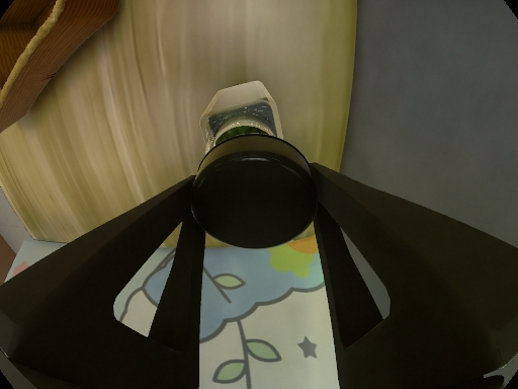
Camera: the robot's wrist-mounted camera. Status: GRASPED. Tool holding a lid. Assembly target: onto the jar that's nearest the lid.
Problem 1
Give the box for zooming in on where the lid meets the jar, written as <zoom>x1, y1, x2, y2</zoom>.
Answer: <zoom>190, 90, 350, 250</zoom>
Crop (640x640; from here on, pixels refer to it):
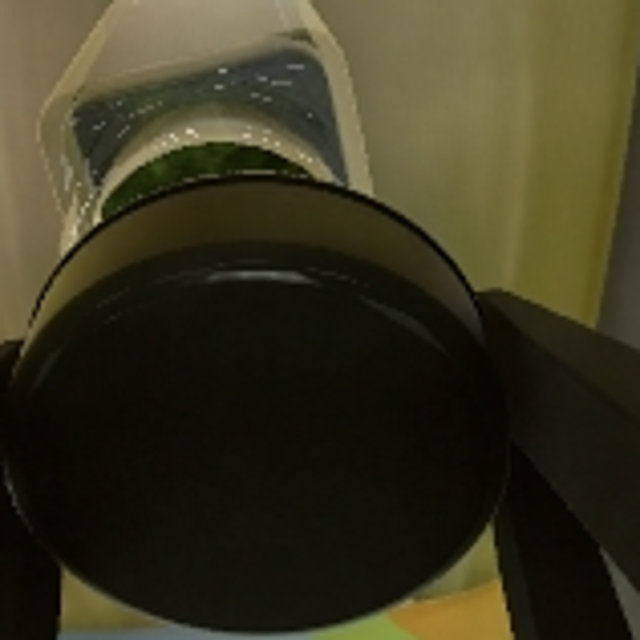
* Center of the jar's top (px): (218, 275)
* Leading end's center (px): (257, 389)
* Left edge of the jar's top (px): (57, 284)
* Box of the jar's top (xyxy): [57, 120, 380, 406]
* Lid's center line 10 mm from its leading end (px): (255, 461)
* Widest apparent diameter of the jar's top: 323 px
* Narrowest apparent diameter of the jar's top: 286 px
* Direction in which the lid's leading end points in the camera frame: [0.00, -0.63, 0.78]
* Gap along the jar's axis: 23 mm
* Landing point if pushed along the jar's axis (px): (249, 274)

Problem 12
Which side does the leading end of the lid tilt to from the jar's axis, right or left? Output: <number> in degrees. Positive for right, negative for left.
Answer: 3.3

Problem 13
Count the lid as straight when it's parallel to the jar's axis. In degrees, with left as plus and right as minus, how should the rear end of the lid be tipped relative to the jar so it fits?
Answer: -3.3°

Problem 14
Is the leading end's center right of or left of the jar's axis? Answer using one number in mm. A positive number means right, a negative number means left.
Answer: 4

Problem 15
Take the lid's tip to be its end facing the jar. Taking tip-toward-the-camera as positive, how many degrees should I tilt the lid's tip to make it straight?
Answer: -2.0 degrees

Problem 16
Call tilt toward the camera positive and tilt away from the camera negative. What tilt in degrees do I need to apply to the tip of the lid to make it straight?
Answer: -2.0°
